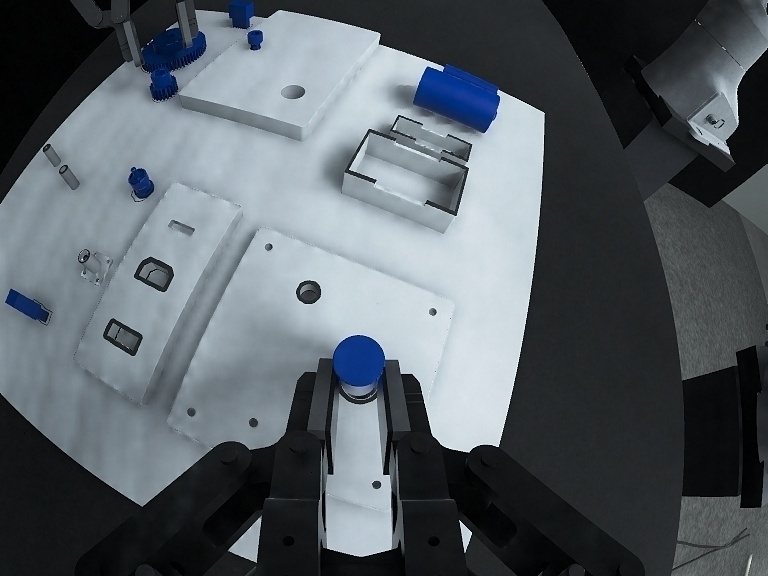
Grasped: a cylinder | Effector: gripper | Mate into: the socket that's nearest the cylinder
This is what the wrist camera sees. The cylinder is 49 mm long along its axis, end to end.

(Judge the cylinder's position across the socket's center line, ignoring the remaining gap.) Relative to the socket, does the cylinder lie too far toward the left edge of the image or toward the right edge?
It lies too far toward the left edge.
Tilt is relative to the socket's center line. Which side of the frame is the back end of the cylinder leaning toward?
Left
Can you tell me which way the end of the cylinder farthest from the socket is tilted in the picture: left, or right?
Left
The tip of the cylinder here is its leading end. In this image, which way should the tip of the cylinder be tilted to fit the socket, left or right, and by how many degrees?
Left, 7 degrees
